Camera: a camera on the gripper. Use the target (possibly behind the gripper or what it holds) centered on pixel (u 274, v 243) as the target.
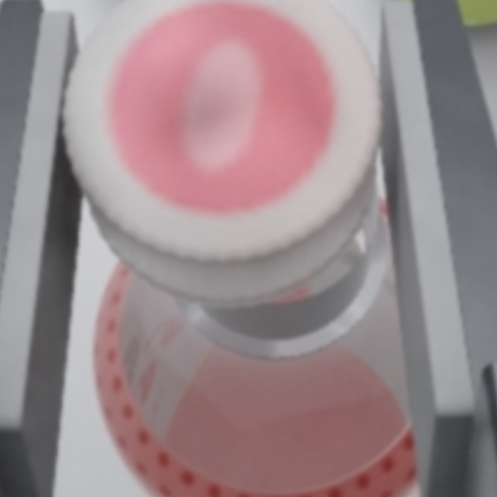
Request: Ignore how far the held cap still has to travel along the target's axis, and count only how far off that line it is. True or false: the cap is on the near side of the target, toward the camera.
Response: True
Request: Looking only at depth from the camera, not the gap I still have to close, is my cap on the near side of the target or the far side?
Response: It's on the near side.
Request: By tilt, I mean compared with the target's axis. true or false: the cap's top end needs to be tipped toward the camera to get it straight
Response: false
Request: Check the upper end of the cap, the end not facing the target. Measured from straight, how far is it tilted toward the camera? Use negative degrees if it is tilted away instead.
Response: 4°
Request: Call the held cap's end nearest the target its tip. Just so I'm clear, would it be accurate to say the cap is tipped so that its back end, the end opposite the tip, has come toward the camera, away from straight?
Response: Yes
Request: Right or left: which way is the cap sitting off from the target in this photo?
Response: left
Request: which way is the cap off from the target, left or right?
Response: left
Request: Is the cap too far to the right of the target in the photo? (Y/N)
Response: N
